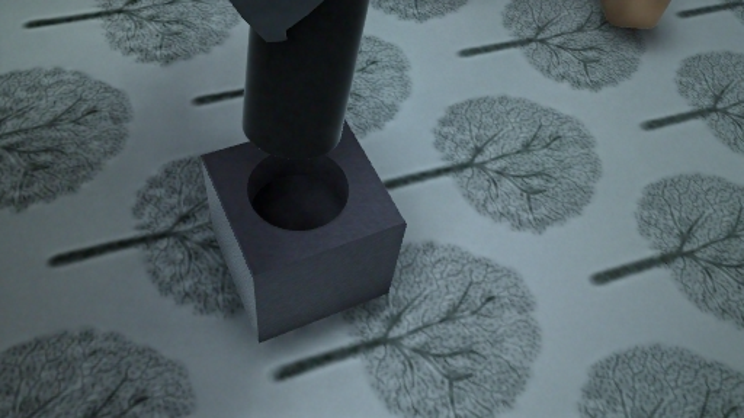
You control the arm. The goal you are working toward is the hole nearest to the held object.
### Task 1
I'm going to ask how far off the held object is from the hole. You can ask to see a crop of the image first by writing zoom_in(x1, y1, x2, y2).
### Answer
zoom_in(150, 0, 500, 350)
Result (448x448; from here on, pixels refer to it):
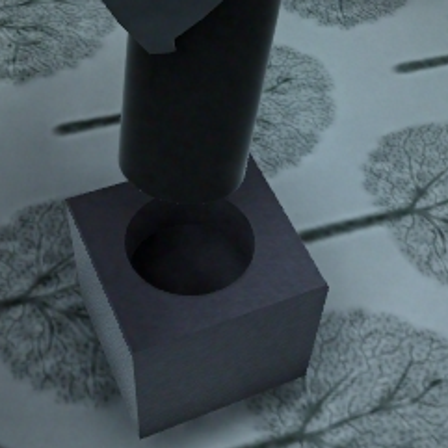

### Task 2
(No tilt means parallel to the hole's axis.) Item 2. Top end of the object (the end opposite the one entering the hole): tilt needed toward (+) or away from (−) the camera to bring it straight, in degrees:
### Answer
11°

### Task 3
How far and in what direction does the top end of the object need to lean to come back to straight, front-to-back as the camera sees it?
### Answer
11° toward the camera

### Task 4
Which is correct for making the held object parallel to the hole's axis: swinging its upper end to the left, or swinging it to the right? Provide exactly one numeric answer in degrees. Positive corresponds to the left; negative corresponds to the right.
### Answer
6

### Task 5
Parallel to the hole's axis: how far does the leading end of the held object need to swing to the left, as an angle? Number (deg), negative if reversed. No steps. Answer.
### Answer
-6

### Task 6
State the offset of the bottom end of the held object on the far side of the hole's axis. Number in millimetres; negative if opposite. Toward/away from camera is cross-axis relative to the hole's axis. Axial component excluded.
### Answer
5.7

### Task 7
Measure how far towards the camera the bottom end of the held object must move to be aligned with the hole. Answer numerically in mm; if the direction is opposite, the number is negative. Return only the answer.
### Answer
5.7
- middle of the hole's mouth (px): x=190, y=240
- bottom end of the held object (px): x=182, y=162
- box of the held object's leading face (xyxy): [117, 124, 244, 205]
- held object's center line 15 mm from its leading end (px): x=193, y=83
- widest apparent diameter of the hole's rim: 130 px
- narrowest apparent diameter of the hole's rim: 105 px
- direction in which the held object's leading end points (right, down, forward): [-0.20, 0.70, 0.69]
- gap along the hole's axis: 13.6 mm
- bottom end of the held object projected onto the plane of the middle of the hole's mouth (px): x=181, y=214
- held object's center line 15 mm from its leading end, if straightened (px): x=182, y=95
